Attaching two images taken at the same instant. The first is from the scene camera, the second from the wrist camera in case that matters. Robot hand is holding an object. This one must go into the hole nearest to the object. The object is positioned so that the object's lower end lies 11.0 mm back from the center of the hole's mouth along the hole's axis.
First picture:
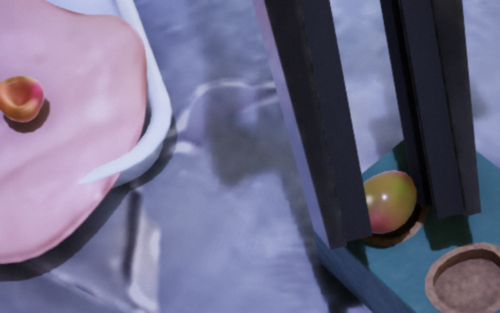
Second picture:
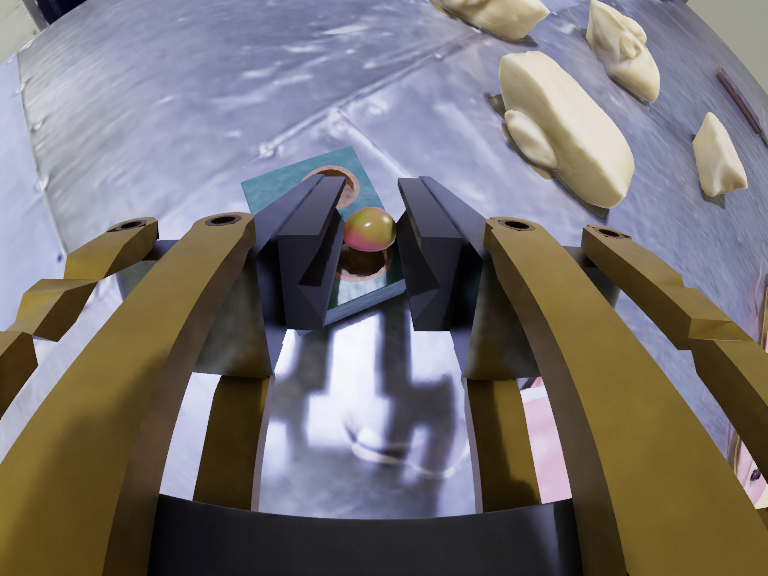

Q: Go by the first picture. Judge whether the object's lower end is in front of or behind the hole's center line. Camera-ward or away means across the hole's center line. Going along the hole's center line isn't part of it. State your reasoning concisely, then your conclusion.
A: The first picture: lower end at [385, 204], hole at [388, 208]
The second picture: lower end at [368, 233], hole at [359, 256]
Let g be the gap along the axis, d the offset away from the first picture's camera, and s the offset to the right in the first picture
s ≈ -0.8 mm
In the first picture it looks 1.2 mm out along the axis: 0.52 g + 0.86 d = 1.2
In the second picture it looks 8.8 mm out along the axis: 0.36 g - 0.93 d + 0.07 s = 8.8
Solving: g = 11.0 mm, d = -5.3 mm
Final answer: in front
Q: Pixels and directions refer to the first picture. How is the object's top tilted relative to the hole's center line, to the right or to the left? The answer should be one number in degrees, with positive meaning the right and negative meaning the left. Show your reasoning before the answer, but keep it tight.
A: Lower end at [385, 204]
10 mm back along its center line: [379, 189]
If it were straight, that would be at [384, 185]
The difference has a component of 4.8 px to the left
At about 3.61 px/mm, that's 4.8 / 3.61 = 1.3 mm
Its top leans asin(1.3 / 10) = 7° that way, so its lower end points to the right
Final answer: -7
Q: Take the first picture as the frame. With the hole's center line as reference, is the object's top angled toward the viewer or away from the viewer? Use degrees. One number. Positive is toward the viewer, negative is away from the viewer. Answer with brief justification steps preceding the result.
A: If it were straight, the object would be seen about 31° from end-on
It's seen about 26° from end-on
Its top leans 31 - 26 = 5° toward the viewer, so its lower end points away from the viewer
Final answer: 5
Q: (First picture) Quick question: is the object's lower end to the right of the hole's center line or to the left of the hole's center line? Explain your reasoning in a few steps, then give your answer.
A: Lower end at [385, 204], hole at [388, 208]
Gap along the axis ≈ 11.0 mm
Pushed straight in, it lands at [386, 223]
Its miss has a component of 2.8 px to the left
Scale that way ≈ 3.37 px/mm
Offset = 2.8 / 3.37 = 0.8 mm
Final answer: left
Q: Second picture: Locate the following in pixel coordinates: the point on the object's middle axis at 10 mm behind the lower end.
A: [375, 220]
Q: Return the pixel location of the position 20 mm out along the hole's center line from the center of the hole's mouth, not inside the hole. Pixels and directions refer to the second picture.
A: [364, 235]
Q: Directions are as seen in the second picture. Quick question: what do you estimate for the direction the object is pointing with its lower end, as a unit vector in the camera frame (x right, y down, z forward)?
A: [-0.30, 0.32, 0.90]
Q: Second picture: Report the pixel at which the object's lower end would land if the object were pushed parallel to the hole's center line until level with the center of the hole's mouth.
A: [365, 245]
